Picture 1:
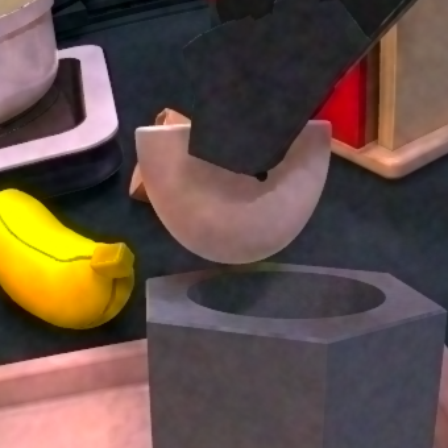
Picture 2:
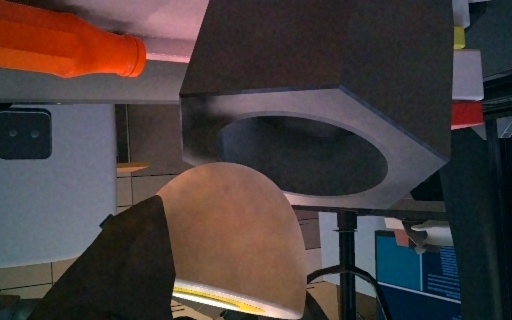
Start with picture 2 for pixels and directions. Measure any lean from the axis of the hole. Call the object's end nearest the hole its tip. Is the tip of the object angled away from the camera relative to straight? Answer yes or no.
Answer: no
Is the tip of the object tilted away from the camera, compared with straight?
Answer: No
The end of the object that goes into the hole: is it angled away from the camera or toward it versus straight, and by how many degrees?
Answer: Toward the camera, 3°
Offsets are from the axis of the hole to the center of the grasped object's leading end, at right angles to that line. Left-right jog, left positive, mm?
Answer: -12.9 mm
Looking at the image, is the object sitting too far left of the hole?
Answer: Yes
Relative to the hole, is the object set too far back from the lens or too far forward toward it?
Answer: Too far back from the lens, 1.4 mm.
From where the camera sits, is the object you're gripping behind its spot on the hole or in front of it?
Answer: Behind
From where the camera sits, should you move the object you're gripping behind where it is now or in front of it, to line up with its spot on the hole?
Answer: In front
